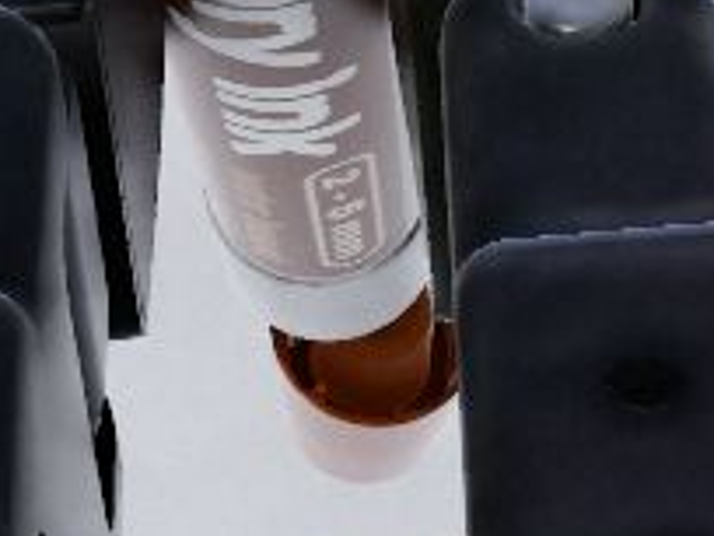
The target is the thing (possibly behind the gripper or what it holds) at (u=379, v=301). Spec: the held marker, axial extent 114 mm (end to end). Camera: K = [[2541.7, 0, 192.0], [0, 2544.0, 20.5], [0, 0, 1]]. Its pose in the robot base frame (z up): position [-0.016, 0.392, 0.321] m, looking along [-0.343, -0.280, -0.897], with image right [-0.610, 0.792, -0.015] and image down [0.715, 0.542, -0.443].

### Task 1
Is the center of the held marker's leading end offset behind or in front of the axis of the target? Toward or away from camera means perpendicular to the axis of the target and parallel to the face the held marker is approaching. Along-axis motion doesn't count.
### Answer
behind

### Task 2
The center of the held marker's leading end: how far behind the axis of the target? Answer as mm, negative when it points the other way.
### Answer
4.5

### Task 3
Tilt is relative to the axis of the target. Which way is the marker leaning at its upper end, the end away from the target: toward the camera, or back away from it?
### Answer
Toward the camera

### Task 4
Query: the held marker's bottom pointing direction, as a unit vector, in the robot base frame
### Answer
[-0.11, 0.03, -0.99]

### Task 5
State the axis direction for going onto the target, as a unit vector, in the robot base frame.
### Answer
[0.00, 0.00, -1.00]

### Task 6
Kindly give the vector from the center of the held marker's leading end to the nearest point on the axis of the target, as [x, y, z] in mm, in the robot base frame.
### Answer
[1.5, 6.3, 0.0]

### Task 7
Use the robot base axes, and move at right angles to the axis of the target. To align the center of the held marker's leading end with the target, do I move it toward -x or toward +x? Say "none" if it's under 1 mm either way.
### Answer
+x

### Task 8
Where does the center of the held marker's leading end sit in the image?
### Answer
(329, 237)

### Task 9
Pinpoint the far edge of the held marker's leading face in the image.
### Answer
(341, 136)

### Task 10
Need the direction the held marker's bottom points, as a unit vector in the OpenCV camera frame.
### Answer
[0.11, 0.38, 0.92]
